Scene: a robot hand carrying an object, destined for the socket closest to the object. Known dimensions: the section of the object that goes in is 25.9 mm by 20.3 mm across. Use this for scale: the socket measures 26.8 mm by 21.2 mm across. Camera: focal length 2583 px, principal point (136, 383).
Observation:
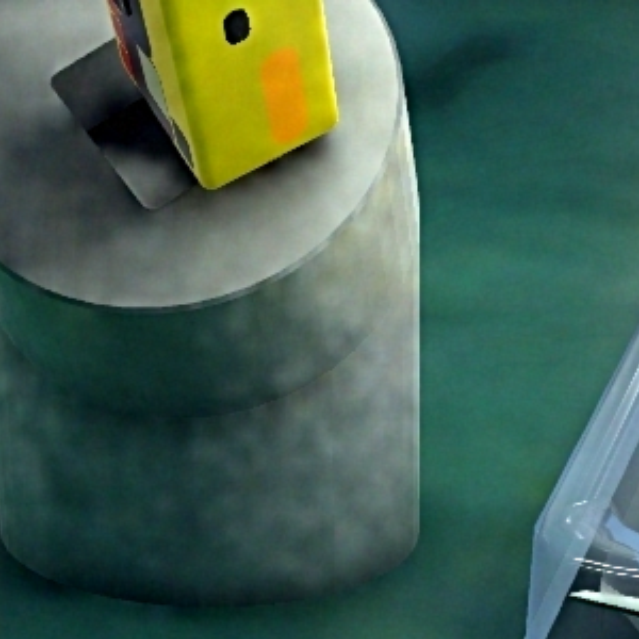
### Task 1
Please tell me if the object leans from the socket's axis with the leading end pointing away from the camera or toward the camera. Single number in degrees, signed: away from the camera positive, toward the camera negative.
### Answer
0

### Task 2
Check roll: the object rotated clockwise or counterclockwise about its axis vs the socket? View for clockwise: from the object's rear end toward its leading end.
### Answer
Clockwise

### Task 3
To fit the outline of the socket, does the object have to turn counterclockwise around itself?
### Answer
Yes

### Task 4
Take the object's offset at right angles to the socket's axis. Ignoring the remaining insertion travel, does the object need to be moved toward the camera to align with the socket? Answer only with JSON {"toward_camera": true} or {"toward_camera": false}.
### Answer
{"toward_camera": false}

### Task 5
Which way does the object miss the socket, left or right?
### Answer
right

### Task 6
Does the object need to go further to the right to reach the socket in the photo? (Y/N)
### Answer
N

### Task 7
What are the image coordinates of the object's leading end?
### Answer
(230, 96)

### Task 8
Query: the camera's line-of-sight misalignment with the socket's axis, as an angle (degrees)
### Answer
35 degrees

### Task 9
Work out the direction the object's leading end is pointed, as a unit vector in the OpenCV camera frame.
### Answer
[0.15, 0.48, 0.87]

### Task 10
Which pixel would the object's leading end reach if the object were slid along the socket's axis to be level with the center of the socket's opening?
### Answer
(231, 102)
